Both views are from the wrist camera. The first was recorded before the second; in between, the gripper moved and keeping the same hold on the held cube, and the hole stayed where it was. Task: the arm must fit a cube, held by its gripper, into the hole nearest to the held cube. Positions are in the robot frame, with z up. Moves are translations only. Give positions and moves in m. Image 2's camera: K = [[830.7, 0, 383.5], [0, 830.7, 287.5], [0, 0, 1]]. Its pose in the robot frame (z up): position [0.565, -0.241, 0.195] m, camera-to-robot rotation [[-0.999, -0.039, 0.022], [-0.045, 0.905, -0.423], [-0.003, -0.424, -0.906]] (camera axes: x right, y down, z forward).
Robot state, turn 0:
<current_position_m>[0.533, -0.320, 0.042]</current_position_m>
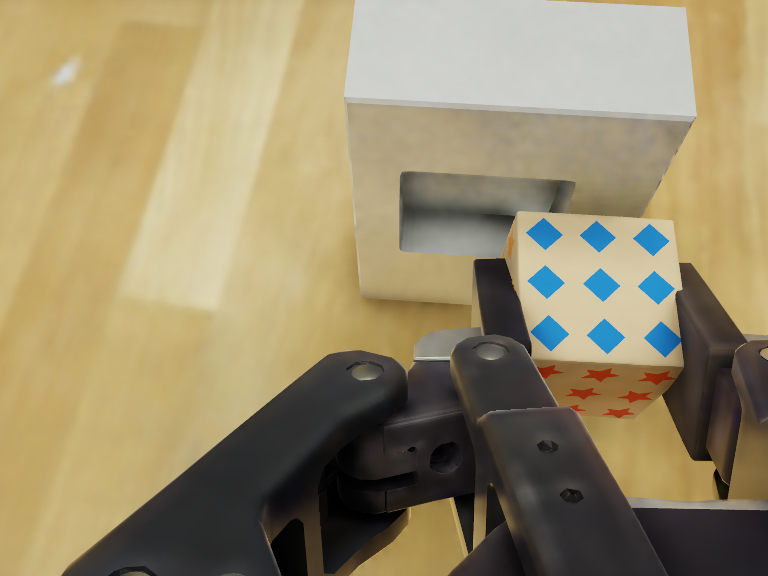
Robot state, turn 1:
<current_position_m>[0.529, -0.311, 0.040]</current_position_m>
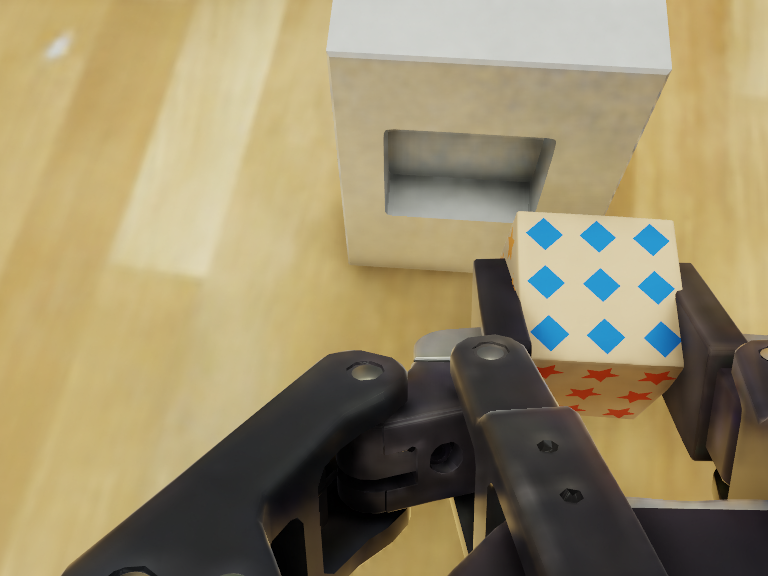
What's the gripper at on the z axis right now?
0.040 m
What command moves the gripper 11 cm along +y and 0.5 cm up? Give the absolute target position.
[0.529, -0.201, 0.045]
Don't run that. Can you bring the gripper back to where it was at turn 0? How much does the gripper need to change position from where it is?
[0.004, -0.009, 0.002]
